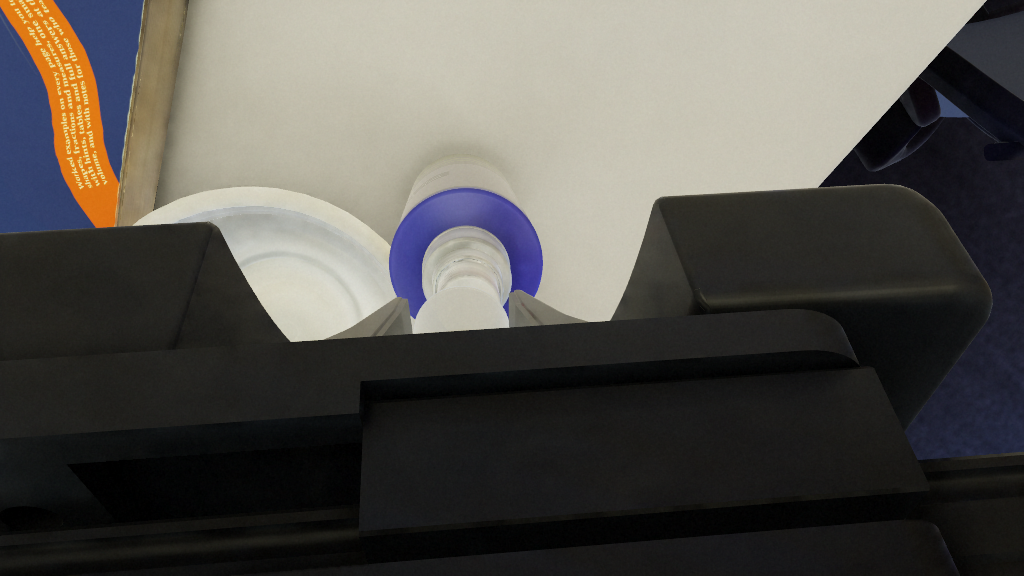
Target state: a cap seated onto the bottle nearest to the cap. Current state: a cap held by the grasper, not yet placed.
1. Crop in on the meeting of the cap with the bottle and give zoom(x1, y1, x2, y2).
zoom(350, 240, 540, 430)
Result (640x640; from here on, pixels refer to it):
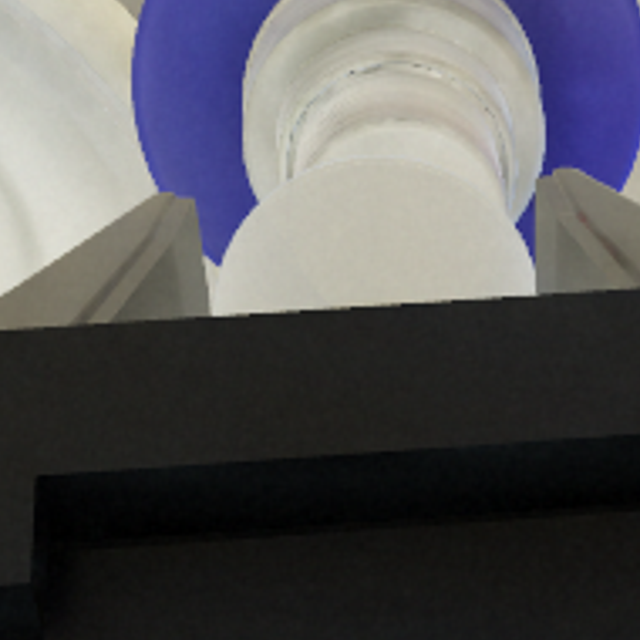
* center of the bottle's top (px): (400, 227)
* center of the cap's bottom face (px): (377, 311)
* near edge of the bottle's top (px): (392, 119)
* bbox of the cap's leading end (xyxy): [214, 153, 539, 464]
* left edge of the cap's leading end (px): (214, 323)
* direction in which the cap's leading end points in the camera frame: [-0.07, -0.24, 0.97]
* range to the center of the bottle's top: 20.9 cm
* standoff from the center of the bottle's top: 27.7 mm
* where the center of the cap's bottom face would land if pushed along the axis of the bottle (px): (371, 205)

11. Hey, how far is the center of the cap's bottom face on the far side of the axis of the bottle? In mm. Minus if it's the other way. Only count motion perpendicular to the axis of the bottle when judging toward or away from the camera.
-2.0

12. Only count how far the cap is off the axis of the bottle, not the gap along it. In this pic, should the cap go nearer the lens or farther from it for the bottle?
Farther

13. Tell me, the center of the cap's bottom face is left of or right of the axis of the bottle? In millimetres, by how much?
2.1 mm left

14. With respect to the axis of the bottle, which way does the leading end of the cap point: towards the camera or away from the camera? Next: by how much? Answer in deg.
0.2° away
